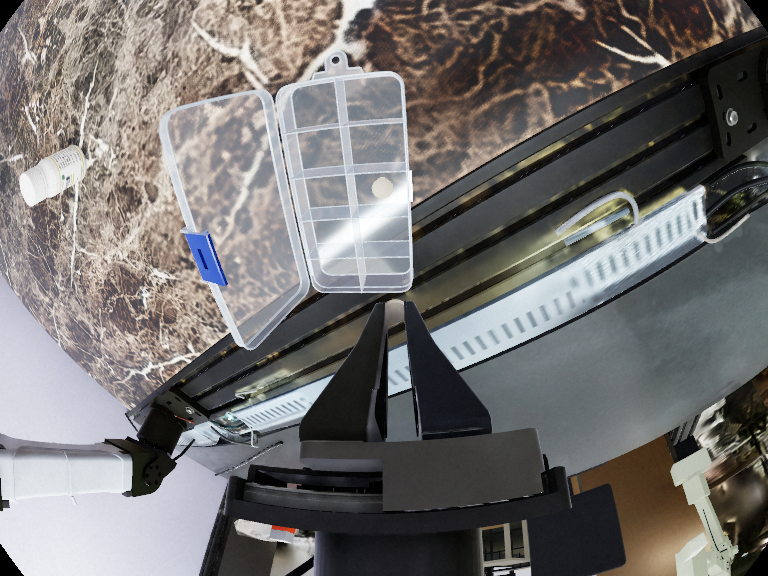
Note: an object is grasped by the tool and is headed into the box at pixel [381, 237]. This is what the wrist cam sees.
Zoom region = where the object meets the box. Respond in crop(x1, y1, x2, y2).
crop(320, 170, 470, 320)
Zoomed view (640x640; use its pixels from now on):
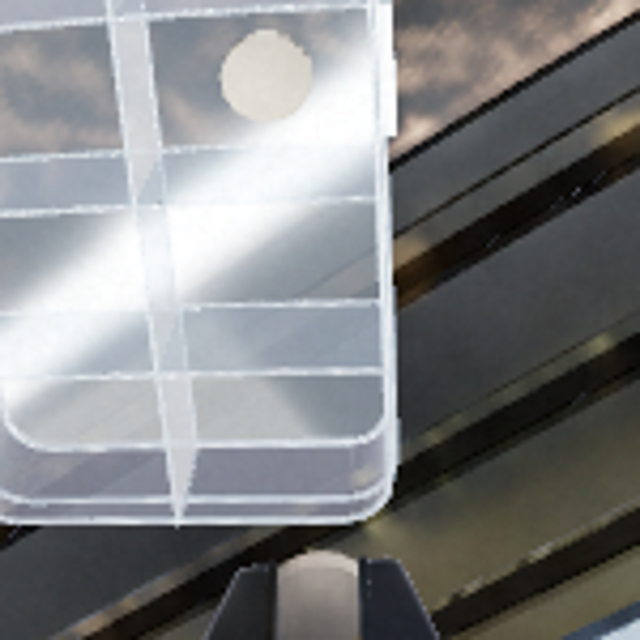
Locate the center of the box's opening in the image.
(263, 289)
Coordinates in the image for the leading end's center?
(320, 586)
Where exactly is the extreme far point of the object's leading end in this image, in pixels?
(314, 625)
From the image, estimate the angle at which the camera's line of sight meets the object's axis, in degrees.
40
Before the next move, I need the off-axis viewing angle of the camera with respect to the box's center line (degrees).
28
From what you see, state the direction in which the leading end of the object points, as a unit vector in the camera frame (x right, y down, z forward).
[0.00, -0.59, 0.81]
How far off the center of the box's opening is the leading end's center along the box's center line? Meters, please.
0.0364 m
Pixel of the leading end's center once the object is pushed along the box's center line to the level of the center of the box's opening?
(335, 414)
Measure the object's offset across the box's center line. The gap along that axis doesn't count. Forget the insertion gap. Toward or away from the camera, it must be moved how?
Toward the camera
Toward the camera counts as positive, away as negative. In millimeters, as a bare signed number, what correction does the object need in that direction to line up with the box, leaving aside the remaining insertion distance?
17.4
